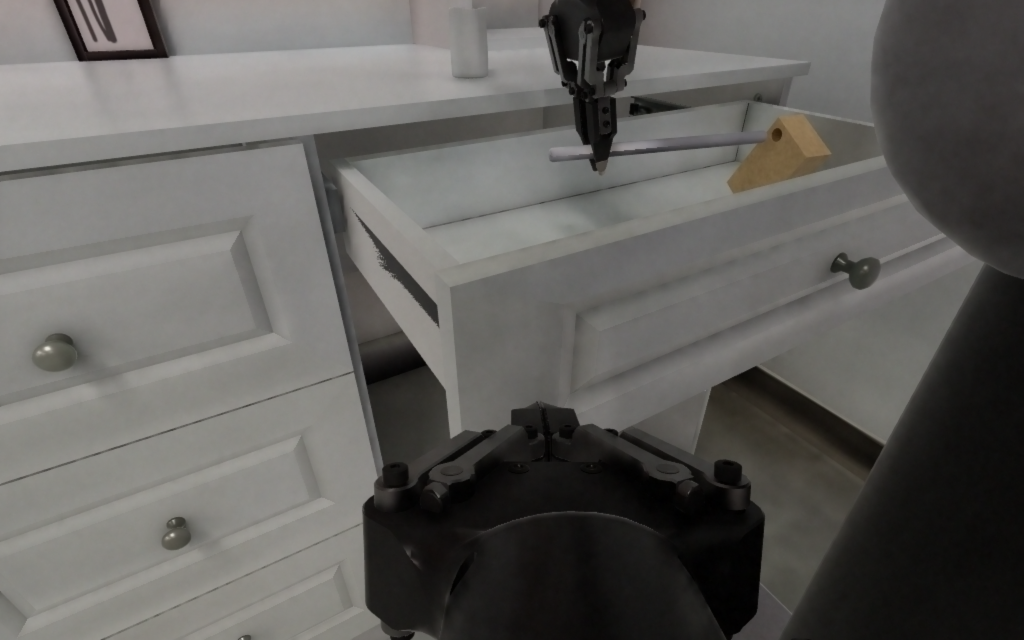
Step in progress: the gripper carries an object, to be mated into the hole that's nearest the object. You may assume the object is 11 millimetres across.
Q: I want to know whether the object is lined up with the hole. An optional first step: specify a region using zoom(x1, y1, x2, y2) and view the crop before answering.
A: zoom(700, 80, 800, 180)
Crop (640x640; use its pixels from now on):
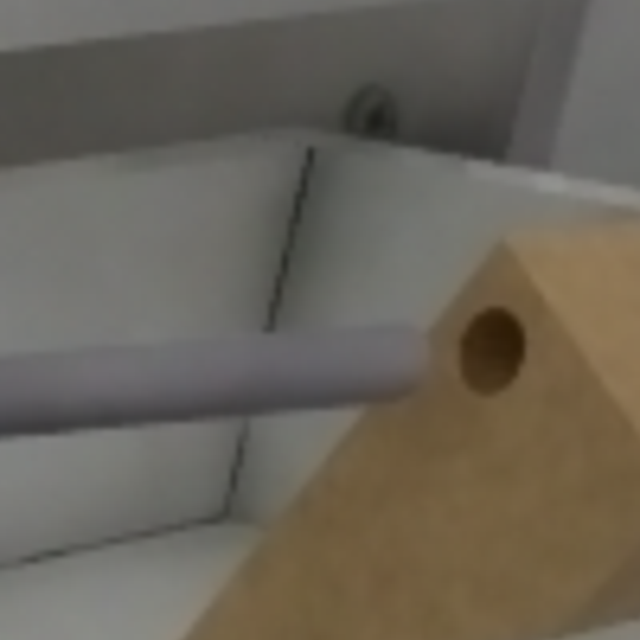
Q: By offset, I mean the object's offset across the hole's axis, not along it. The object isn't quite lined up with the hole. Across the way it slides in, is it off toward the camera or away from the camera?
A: toward
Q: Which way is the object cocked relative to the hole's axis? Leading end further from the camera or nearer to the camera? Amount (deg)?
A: 0°
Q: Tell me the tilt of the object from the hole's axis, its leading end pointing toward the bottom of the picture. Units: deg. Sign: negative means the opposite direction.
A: +1
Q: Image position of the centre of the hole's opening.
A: (491, 351)
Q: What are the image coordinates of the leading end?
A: (406, 361)
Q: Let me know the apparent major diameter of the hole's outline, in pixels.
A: 89 px
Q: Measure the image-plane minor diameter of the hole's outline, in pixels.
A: 65 px
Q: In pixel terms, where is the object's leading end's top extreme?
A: (408, 321)
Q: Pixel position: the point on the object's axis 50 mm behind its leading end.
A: (122, 386)
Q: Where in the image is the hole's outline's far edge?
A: (457, 355)
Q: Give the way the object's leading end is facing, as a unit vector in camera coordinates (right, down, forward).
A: [0.94, -0.18, 0.29]
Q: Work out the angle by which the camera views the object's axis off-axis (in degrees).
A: 46°
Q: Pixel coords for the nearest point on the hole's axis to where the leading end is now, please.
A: (382, 363)
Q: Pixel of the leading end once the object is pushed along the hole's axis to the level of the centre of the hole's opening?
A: (516, 349)
